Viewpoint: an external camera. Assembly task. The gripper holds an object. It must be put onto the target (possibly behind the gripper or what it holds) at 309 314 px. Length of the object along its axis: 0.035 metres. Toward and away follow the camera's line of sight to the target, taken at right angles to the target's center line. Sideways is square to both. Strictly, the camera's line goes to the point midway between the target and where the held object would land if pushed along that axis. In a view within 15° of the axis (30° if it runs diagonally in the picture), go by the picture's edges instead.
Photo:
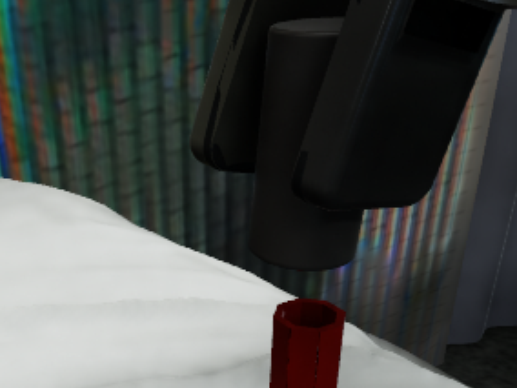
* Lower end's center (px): [300, 248]
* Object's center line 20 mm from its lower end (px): [317, 128]
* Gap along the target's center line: 15 mm
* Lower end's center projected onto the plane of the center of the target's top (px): [294, 326]

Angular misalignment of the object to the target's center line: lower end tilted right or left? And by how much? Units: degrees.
3° left

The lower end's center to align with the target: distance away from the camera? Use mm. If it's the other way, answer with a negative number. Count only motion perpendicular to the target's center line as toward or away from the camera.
5

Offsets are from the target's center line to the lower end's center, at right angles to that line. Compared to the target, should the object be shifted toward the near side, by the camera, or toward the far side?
Toward the far side, 5 mm.
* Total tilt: 4°
